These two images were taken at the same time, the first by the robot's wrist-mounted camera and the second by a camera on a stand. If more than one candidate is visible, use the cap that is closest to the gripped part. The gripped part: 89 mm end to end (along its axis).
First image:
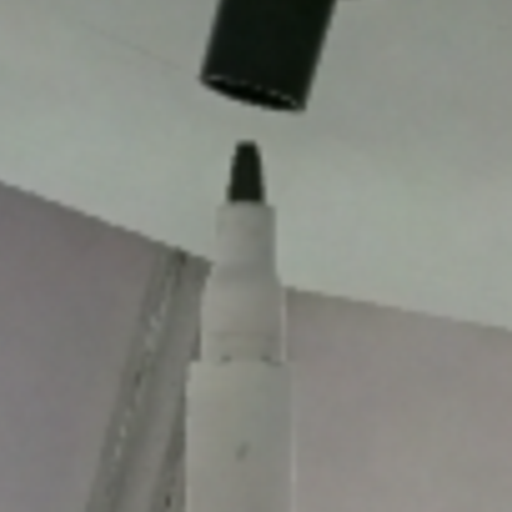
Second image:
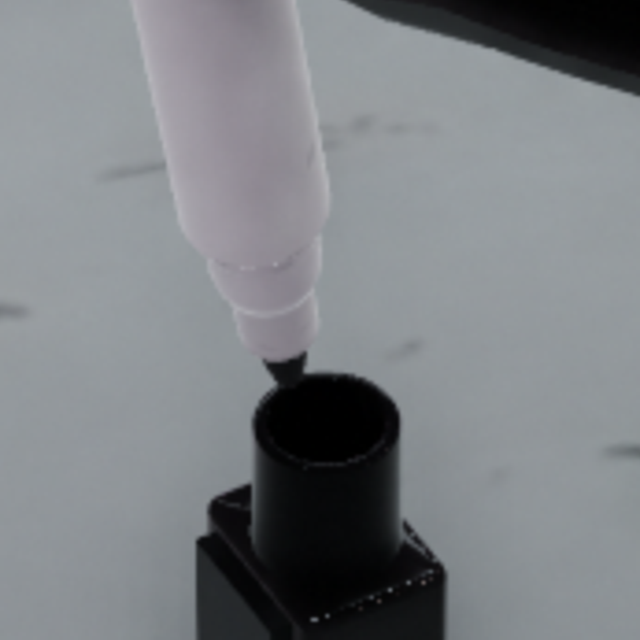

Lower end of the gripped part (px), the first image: [247, 142]
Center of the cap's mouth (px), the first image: [251, 95]
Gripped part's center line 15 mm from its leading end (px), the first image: [243, 324]
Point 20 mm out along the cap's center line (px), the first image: [187, 333]
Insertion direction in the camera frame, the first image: [0.26, -0.96, -0.04]
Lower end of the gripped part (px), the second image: [288, 376]
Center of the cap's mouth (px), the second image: [326, 421]
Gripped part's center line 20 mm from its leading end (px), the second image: [251, 188]
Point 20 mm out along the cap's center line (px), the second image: [326, 178]
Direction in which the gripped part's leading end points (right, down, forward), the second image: [0.14, 0.50, 0.86]
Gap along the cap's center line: 3 mm
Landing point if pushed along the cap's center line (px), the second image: [289, 416]
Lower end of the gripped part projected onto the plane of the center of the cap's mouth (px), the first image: [257, 102]
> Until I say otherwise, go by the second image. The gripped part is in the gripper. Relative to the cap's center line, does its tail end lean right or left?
Left
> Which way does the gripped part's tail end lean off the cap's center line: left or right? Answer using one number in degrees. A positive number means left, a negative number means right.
6
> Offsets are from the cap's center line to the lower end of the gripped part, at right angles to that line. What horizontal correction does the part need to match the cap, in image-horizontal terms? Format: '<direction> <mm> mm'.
right 2 mm
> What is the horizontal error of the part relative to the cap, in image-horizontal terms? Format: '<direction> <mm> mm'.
left 2 mm
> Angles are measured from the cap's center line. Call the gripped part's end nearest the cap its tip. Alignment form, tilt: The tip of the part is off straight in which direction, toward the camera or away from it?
The tip is off straight by 13° away from the camera.
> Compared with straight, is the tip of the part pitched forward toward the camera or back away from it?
The tip is pitched back away from the camera.
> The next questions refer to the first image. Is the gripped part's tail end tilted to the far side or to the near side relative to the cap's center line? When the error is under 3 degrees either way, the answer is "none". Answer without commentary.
none
